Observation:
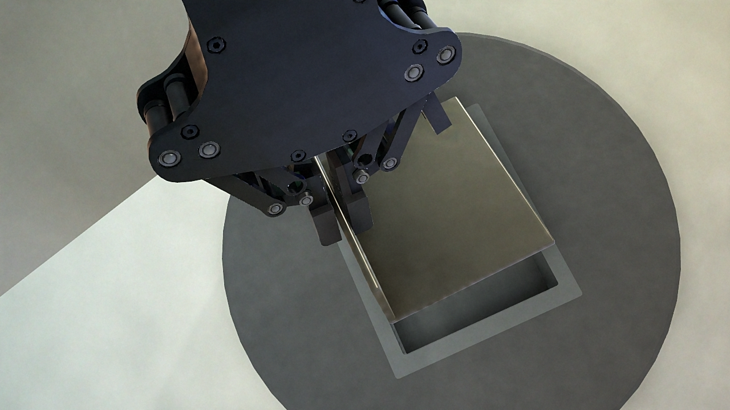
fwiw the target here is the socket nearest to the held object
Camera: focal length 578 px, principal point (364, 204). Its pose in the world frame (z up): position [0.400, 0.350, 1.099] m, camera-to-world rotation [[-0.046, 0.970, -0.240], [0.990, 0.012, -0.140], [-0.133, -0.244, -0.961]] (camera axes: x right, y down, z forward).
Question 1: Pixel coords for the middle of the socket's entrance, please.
(439, 234)

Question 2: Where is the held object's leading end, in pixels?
(426, 202)

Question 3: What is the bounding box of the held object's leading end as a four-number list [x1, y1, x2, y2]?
[315, 98, 555, 325]

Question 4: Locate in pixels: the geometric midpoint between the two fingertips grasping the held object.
(339, 220)

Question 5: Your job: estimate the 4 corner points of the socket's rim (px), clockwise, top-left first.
(329, 188), (471, 122), (559, 284), (403, 355)

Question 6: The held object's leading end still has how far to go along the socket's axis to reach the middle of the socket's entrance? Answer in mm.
Unclear from nearly end-on: roughly 14 to 42 mm. A look from the side would help.

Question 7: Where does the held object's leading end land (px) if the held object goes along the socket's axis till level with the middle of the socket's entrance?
(428, 217)

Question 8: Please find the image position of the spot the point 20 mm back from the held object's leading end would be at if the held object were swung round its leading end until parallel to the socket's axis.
(424, 189)

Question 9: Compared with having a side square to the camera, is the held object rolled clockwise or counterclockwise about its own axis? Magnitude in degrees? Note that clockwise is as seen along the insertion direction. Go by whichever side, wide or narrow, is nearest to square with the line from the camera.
16° counterclockwise

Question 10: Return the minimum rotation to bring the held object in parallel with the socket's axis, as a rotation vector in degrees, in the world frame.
[-4, 12, 0]

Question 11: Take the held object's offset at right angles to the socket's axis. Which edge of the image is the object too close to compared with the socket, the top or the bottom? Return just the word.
top

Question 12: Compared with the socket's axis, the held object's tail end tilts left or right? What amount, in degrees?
3° left

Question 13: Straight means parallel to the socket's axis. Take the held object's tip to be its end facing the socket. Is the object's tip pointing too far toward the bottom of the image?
Yes

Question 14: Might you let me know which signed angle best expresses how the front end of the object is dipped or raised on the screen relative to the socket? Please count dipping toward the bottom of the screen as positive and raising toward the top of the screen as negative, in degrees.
+12°

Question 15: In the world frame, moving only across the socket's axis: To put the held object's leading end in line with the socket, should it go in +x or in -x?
+x

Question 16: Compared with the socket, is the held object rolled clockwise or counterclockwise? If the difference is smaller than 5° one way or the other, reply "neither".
neither

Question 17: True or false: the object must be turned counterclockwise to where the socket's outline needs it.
False

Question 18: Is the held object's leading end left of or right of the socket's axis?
Left

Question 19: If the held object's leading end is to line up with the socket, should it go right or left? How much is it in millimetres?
4.7 mm right

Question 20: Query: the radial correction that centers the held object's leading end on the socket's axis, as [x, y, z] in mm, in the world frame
[7.6, 5.1, 0.0]
